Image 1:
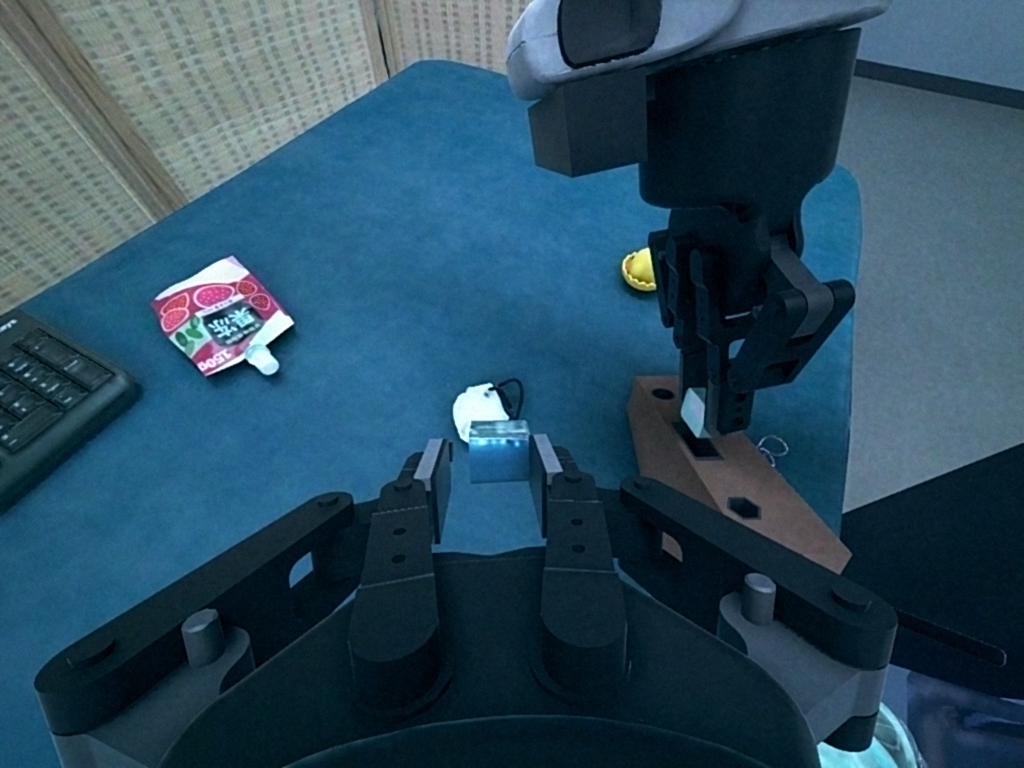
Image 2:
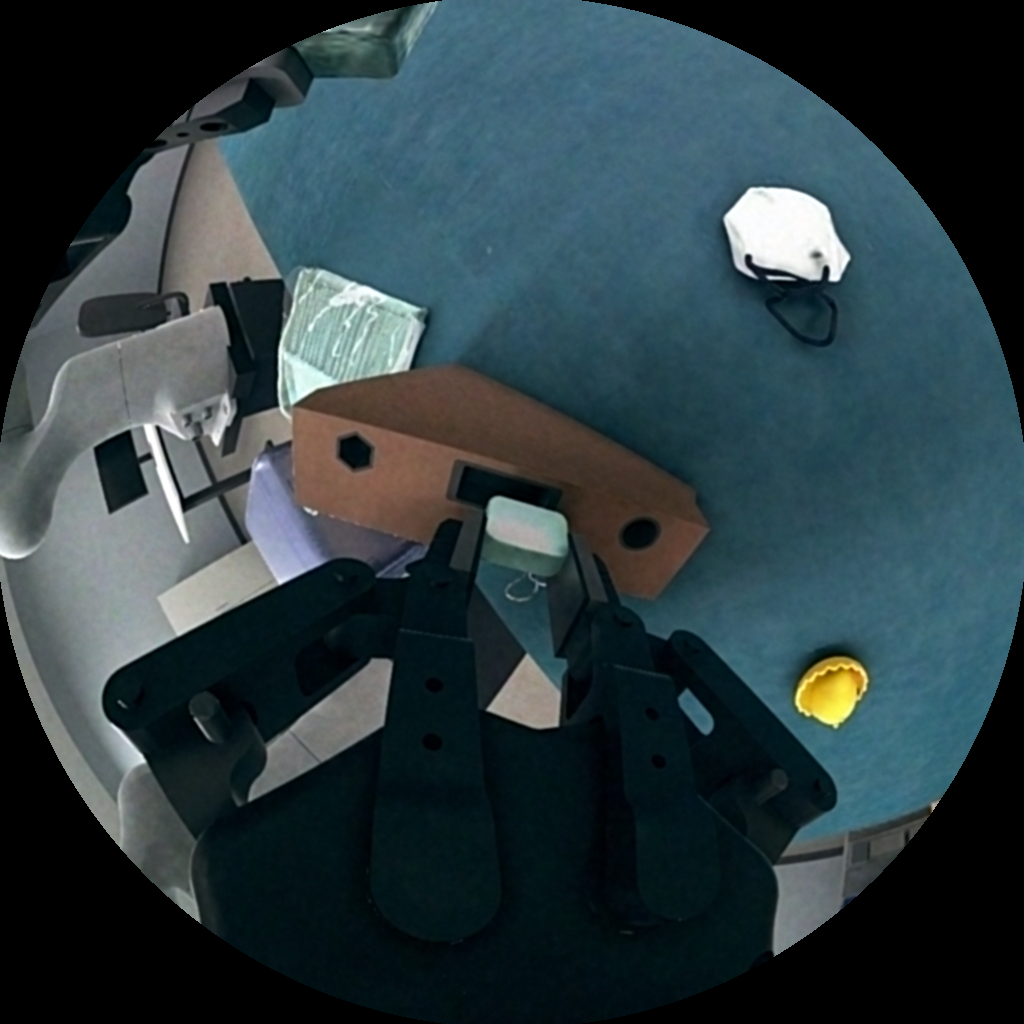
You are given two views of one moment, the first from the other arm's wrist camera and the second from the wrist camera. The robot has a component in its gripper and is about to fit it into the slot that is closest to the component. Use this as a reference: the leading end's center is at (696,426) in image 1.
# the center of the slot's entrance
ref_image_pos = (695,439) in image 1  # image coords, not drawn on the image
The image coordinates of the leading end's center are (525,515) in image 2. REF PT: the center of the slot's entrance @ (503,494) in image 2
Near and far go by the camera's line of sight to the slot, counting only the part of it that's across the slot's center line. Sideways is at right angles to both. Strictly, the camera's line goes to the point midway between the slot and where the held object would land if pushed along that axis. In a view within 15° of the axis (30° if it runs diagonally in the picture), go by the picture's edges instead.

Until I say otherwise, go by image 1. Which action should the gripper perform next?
Shift the component 1.8 mm to the right and 9.6 mm nearer to the camera. Then push it straight in.
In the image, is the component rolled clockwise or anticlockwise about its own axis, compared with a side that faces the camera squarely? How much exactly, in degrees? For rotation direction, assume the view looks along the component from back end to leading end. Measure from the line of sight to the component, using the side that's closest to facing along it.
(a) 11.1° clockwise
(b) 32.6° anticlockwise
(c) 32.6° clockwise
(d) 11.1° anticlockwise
b
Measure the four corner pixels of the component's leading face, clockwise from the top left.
(679,414), (694,413), (714,439), (698,439)
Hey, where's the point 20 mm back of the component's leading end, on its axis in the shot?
(704,398)
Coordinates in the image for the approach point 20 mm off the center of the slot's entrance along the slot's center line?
(703,411)
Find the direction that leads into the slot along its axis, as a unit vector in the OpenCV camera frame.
[0.00, 0.87, 0.49]
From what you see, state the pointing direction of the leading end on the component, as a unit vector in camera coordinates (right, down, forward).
[0.00, 0.86, 0.52]
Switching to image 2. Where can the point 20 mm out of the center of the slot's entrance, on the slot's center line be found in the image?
(498,531)
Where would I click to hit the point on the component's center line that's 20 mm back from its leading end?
(522,554)
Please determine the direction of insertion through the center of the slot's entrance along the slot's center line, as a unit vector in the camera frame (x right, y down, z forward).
[0.05, -0.59, 0.81]
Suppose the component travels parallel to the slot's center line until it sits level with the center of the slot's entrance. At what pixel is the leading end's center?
(525,509)
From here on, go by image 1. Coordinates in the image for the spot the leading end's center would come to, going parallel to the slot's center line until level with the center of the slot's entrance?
(694,430)
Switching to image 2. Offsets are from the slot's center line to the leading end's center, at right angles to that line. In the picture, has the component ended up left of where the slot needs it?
No
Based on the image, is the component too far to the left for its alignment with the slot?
No
